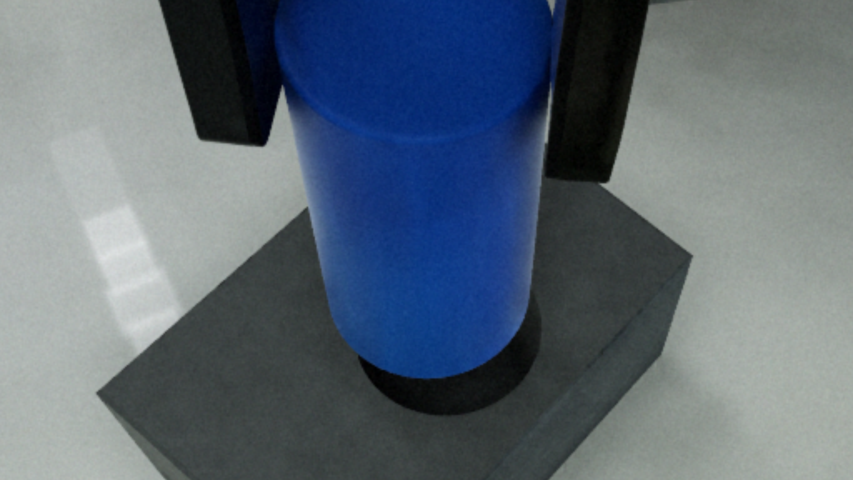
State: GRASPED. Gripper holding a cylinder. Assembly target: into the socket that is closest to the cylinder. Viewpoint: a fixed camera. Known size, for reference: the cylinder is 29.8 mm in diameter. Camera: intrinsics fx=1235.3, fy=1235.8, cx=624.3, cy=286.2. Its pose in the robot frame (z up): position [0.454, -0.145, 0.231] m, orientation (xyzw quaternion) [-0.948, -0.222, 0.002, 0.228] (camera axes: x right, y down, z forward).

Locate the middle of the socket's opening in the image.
[448, 327]

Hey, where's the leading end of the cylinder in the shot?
[429, 288]

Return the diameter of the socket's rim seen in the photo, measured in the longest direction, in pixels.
188

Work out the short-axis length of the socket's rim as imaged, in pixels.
170

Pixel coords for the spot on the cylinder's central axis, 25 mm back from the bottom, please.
[426, 200]

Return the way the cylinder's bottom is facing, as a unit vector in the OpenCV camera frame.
[-0.12, 0.46, 0.88]

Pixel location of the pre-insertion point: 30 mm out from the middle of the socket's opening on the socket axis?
[442, 241]

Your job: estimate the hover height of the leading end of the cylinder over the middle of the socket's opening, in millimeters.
19.2

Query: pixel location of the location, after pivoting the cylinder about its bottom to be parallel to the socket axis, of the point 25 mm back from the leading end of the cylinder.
[421, 205]

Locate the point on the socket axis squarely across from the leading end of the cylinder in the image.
[444, 275]

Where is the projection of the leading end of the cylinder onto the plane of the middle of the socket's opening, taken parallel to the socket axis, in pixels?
[435, 339]

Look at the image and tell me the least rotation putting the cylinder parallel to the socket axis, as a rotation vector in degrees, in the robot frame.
[2, 0, 0]

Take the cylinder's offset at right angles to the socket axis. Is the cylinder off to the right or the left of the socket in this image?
The left

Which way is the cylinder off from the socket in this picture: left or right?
left

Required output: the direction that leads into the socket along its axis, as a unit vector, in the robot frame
[0.00, 0.00, -1.00]

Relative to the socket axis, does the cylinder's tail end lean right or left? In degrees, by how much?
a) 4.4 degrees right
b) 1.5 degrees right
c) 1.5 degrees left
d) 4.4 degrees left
b

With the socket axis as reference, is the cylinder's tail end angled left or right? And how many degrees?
1.5 degrees right

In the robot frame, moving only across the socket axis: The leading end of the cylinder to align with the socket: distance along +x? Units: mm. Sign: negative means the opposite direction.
0.9

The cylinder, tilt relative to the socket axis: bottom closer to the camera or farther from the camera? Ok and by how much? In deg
1.6 degrees closer

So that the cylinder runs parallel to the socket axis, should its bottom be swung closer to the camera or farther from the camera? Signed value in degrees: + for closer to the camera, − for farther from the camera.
-1.6

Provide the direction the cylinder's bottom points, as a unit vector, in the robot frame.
[-0.01, -0.04, -1.00]

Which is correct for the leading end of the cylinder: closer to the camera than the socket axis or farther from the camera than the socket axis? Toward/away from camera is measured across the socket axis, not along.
closer
